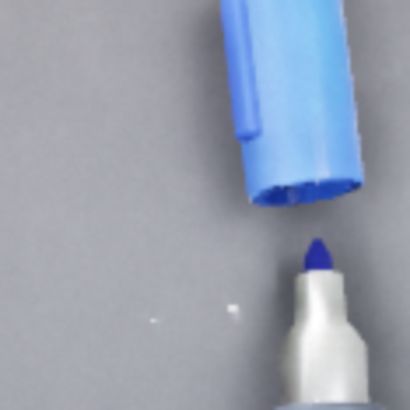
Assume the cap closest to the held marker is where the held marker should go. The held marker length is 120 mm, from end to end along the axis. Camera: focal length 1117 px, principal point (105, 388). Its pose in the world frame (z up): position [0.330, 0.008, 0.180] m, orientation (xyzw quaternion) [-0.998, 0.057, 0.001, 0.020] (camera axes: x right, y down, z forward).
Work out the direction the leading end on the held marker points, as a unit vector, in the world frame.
[0.11, 0.98, -0.17]

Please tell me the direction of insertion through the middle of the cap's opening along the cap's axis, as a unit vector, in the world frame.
[0.00, 1.00, 0.00]

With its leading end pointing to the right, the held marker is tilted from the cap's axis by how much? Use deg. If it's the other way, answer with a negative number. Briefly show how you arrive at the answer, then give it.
Leading end at (316, 239)
20 mm back along its center line: (322, 364)
If it were straight, that would be at (332, 366)
The difference has a component of 9.4 px to the left
At about 6.66 px/mm, that's 9.4 / 6.66 = 1.4 mm
Its tail end leans asin(1.4 / 20) = 4° that way, so its leading end points to the right
So: 4

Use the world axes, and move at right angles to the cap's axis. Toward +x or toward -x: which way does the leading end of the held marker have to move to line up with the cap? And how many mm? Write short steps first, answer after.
Move to the right ≈ -0.8 mm, along [0.98, 0.00, 0.20]
Move further from the camera ≈ -2.1 mm, along [0.20, 0.00, -0.98]
x: -0.8 × 0.98 + -2.1 × 0.2 = -1.2 mm
So: 1.2 mm -x

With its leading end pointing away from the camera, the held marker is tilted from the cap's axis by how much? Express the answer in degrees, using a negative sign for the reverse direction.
11

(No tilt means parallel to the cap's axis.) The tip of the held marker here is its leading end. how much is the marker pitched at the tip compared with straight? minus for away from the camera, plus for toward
-11°
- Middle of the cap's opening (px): (305, 193)
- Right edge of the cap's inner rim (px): (349, 186)
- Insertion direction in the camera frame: [-0.11, -0.99, 0.04]

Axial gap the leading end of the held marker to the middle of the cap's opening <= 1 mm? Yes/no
No
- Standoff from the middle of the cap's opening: 7.0 mm
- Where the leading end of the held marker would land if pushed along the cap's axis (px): (311, 195)
